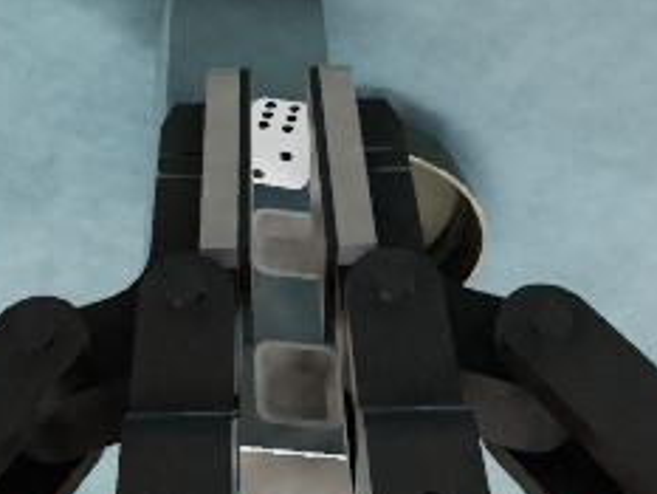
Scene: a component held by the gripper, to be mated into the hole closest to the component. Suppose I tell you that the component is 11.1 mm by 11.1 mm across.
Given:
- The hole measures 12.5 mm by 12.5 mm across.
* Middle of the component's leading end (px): (280, 168)
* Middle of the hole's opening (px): (291, 243)
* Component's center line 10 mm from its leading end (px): (279, 121)
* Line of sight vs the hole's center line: 40 degrees
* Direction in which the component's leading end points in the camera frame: [0.03, 0.83, 0.55]
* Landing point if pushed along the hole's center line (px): (253, 249)
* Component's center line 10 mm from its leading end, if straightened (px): (293, 127)
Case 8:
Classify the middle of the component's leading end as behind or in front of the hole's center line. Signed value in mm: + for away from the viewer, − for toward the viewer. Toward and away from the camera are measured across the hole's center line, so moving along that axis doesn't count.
-4.3
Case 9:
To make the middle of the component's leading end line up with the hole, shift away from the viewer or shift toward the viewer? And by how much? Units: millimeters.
Away, 4.3 mm
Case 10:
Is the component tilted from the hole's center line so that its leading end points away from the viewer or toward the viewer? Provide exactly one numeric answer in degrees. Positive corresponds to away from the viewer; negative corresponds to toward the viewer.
-3
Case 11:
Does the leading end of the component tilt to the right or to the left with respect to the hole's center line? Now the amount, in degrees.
Right, 14 degrees
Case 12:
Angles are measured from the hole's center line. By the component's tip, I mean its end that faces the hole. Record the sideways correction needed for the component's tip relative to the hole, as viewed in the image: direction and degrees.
Left, 14°
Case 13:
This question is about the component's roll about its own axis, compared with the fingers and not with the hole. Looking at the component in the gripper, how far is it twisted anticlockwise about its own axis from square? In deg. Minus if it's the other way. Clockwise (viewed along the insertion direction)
-15
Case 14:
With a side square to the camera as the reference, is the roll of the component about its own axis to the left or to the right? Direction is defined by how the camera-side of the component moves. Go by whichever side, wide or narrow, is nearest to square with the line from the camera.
Left
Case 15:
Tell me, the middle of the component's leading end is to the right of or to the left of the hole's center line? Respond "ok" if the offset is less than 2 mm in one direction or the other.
Left
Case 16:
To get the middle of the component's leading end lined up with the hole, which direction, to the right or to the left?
Right
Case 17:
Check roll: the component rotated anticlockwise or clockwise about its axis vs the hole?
Clockwise
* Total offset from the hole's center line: 7.4 mm
